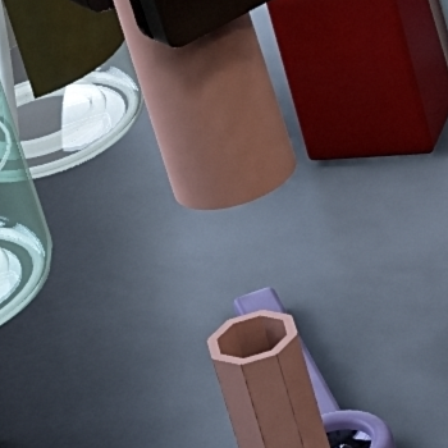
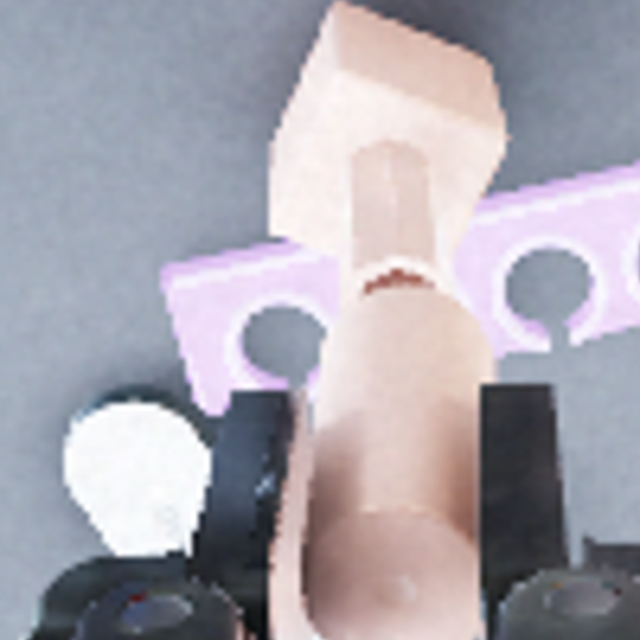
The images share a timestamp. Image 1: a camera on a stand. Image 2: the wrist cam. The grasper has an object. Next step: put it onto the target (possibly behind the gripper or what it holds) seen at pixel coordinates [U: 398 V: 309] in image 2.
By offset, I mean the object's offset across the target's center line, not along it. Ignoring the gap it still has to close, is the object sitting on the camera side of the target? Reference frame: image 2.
Yes
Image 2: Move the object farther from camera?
Yes
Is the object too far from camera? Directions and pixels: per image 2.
No
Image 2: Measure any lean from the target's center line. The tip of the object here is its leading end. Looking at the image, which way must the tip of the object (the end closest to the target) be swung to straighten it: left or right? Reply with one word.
left
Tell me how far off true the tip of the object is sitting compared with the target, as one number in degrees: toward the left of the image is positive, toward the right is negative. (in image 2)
-4°
